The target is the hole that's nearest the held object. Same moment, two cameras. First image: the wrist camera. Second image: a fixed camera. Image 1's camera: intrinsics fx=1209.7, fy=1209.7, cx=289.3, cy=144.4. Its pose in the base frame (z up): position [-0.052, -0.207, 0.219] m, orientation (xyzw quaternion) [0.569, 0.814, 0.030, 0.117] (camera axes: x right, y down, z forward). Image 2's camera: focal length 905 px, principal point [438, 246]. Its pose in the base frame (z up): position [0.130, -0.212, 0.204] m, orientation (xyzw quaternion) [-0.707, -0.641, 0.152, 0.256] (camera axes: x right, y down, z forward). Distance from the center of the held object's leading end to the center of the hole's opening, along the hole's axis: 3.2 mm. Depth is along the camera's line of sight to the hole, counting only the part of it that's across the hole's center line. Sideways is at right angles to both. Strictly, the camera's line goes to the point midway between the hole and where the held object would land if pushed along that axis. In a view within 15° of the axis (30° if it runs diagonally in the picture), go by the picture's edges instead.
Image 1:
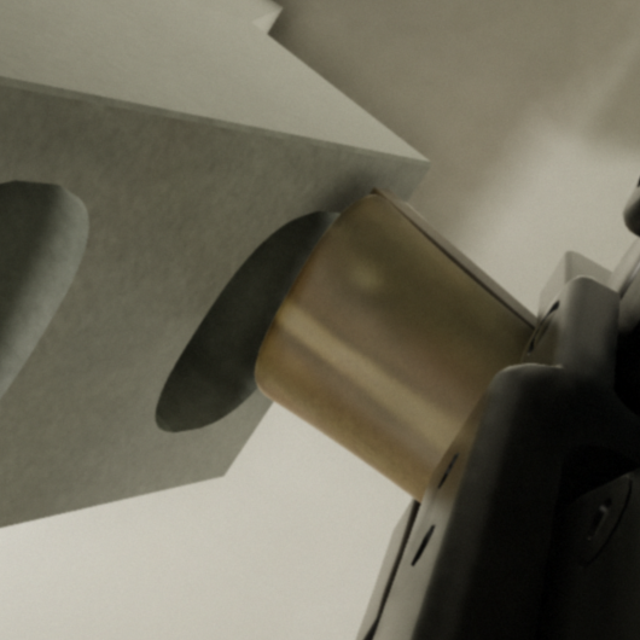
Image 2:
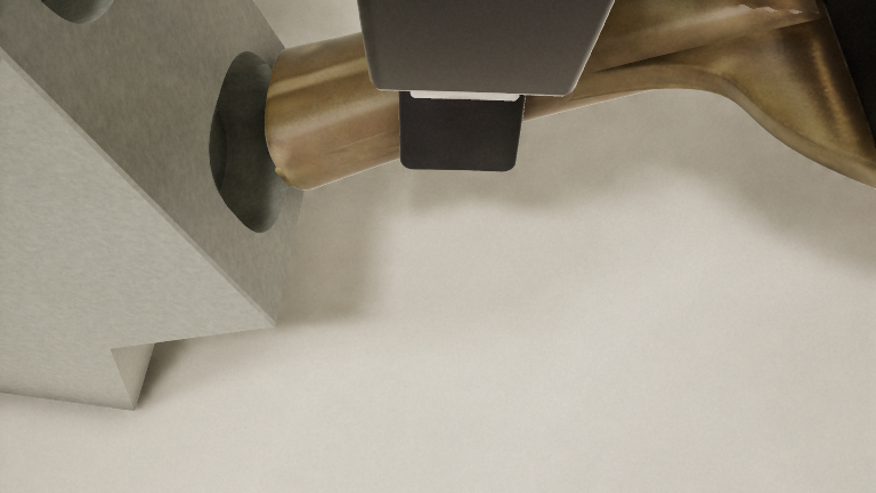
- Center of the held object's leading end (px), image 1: [323, 287]
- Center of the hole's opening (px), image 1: [256, 324]
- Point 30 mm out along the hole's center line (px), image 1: [413, 475]
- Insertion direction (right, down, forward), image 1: [-0.67, -0.56, 0.49]
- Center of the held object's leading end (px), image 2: [288, 120]
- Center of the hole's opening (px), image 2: [255, 140]
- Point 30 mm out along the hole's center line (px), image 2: [392, 110]
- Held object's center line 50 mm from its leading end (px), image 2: [519, 56]
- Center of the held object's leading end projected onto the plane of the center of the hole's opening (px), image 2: [275, 123]
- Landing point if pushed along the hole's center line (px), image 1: [307, 273]

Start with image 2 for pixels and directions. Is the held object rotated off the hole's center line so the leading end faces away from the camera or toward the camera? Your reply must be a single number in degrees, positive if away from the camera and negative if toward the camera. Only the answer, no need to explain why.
-3

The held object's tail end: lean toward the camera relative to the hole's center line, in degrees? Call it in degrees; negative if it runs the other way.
-3

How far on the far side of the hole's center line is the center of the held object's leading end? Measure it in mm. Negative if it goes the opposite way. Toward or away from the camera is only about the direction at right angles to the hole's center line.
9.6

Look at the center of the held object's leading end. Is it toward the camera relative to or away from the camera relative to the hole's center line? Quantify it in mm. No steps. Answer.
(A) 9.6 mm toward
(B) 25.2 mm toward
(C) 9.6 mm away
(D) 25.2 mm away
C

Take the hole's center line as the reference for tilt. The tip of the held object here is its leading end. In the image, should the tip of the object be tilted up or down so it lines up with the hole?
up

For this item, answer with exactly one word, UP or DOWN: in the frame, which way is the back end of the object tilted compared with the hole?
UP

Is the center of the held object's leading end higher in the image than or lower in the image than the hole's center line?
Higher

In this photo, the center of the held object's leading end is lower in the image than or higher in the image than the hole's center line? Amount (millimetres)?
Higher, 2.5 mm

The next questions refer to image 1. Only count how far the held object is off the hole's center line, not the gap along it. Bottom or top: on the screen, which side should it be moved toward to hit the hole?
bottom

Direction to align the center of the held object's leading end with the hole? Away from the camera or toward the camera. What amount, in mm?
Toward, 1.1 mm

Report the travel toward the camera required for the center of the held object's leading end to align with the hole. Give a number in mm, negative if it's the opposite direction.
1.1
